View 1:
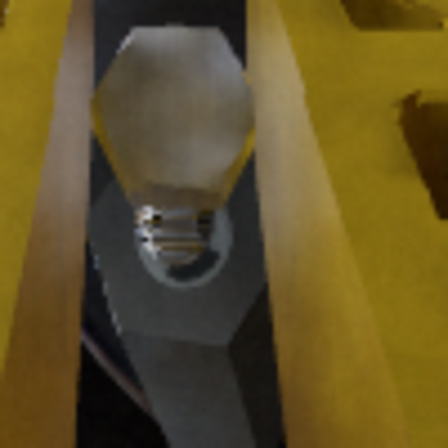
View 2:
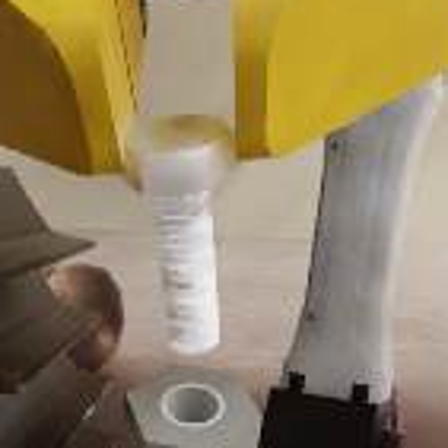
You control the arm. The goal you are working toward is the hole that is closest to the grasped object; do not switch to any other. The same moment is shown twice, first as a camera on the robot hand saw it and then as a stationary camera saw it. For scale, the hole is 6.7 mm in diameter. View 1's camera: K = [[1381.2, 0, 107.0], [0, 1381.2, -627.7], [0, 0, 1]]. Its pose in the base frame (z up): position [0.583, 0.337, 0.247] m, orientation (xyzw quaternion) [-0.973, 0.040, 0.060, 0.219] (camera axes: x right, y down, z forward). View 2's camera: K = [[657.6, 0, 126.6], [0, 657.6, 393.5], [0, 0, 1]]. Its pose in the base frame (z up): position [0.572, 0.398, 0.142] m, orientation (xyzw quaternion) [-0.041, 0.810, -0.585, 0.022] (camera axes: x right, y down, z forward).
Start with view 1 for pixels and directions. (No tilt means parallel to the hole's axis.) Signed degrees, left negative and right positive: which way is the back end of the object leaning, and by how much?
+6°
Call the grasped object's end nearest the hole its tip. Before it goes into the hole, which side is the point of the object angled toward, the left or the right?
It's angled toward the left.
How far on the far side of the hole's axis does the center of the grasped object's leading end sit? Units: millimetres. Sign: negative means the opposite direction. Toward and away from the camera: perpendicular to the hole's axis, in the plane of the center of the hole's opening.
-2
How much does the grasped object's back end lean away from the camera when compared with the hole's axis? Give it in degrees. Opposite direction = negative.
-3
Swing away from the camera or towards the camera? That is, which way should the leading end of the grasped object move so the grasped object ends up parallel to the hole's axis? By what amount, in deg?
Towards, 3°
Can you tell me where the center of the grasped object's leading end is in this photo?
(174, 224)
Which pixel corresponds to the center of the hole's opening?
(183, 233)
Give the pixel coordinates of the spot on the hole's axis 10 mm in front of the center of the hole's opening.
(169, 188)
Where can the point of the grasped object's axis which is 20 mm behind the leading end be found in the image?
(176, 125)
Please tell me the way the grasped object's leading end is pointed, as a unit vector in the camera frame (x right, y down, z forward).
[0.03, 0.74, 0.67]
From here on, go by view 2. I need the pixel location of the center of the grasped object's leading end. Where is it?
(194, 341)
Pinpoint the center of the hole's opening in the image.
(192, 404)
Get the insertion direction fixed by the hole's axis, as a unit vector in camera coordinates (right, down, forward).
[0.03, 0.74, 0.67]
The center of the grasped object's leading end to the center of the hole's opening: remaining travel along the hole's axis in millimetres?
8 mm
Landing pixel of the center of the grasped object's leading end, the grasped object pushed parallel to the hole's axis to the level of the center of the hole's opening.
(191, 394)
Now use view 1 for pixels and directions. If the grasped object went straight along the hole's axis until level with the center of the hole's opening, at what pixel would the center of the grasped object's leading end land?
(186, 260)
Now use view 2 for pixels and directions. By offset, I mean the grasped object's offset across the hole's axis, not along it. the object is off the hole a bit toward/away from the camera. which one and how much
away, 2 mm
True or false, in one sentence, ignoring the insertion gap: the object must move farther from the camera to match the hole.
False, it must not move farther from the camera.
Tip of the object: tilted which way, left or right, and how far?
7° to the right
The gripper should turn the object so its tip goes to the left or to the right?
So the tip goes to the left.
